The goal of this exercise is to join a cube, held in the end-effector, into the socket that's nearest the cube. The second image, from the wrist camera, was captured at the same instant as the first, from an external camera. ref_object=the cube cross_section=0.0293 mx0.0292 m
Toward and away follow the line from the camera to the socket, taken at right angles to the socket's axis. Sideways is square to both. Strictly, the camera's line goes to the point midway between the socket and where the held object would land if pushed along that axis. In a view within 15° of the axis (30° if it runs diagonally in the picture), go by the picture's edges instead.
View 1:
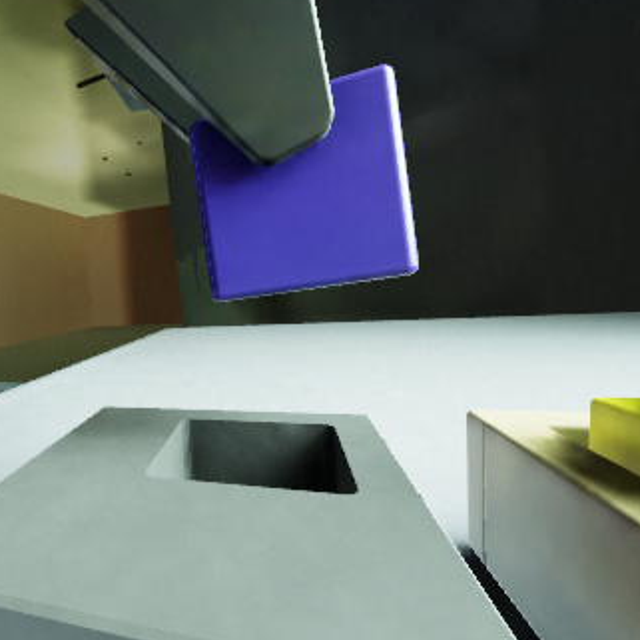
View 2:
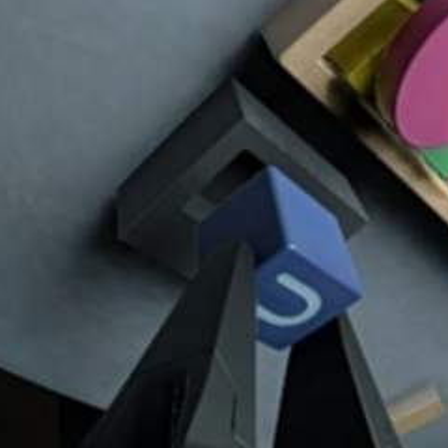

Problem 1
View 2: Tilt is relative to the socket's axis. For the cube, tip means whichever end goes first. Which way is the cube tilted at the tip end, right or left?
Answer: Right
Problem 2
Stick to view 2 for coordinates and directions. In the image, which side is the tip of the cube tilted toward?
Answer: Right
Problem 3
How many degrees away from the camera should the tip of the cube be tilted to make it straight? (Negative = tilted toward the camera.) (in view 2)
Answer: 2°
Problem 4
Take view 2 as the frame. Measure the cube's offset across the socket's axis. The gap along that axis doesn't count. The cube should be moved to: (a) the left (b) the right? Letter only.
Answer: a
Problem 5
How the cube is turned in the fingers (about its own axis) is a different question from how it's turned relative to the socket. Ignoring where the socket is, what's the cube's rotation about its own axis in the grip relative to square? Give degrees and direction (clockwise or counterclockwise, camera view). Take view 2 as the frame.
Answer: 2° clockwise
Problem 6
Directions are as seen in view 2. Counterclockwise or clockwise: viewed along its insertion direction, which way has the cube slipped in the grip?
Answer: It has slipped clockwise in the grip.
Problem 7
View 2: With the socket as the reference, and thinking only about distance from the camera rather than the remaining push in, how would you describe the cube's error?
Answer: Closer to the camera than the target
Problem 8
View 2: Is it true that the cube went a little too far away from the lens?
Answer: No
